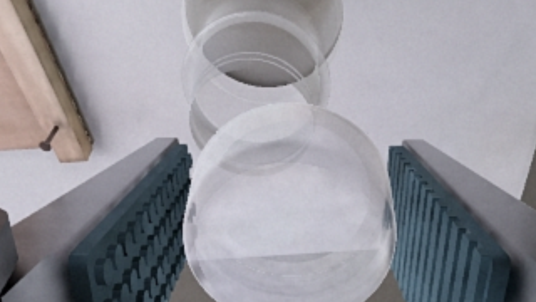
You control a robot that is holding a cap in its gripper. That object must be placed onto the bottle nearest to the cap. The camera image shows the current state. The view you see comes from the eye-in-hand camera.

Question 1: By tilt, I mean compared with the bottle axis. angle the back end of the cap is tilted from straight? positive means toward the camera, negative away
+14°
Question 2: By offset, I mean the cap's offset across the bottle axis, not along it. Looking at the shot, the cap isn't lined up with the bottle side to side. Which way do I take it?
Left
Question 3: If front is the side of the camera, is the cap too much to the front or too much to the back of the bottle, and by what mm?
Too much to the front, 3.9 mm.
